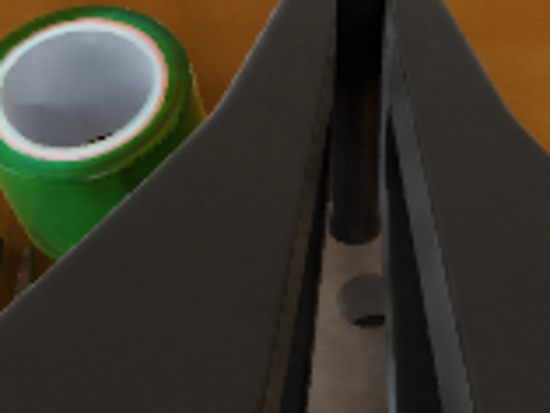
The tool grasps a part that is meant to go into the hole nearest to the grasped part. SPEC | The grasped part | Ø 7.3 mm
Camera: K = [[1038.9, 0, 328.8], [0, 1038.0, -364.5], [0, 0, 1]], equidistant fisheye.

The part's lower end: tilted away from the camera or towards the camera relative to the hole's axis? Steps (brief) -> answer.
Lower end at [354, 227]
30 mm back along its center line: [357, 76]
If it were straight, that would be at [333, 92]
The difference has a component of 13.3 px away from the camera
At about 6.73 px/mm, that's 13.3 / 6.73 = 2.0 mm
Its top leans asin(2.0 / 30) = 4° that way, so its lower end points towards the camera
Answer: towards
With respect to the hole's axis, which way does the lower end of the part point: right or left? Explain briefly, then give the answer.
Lower end at [354, 227]
30 mm back along its center line: [357, 76]
If it were straight, that would be at [333, 92]
The difference has a component of 26.8 px right
At about 8.95 px/mm, that's 26.8 / 8.95 = 3.0 mm
Its top leans asin(3.0 / 30) = 6° that way, so its lower end points left
Answer: left
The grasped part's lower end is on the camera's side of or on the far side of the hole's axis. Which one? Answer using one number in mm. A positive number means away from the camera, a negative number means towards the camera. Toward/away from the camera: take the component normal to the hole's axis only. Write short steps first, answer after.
Lower end at [354, 227], hole at [368, 300]
Gap along the axis ≈ 11.5 mm
Pushed straight in, it lands at [361, 266]
Its miss has a component of 34.3 px away from the camera
Scale that way ≈ 6.02 px/mm
Offset = 34.3 / 6.02 = 5.7 mm
Answer: 5.7
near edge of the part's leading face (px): [358, 248]
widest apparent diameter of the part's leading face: 56 px
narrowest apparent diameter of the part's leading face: 43 px
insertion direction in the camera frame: [0.10, 0.89, 0.44]
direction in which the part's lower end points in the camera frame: [0.00, 0.93, 0.37]
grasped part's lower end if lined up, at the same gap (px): [362, 262]
